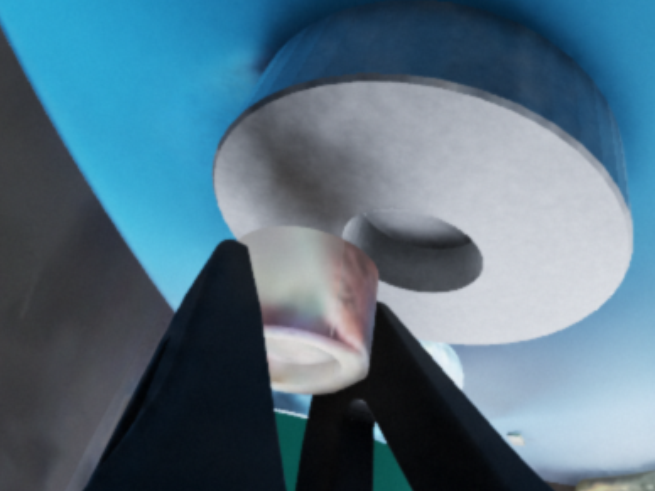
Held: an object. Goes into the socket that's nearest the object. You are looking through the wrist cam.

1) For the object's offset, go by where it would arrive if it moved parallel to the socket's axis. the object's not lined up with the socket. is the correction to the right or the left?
to the right
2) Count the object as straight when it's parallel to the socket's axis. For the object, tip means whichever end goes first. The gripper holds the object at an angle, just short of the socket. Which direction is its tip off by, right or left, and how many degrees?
Left, 10 degrees
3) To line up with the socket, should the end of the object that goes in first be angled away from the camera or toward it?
toward
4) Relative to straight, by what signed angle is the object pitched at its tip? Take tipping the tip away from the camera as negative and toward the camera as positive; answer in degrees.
-4°
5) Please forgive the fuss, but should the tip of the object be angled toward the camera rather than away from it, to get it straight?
Yes
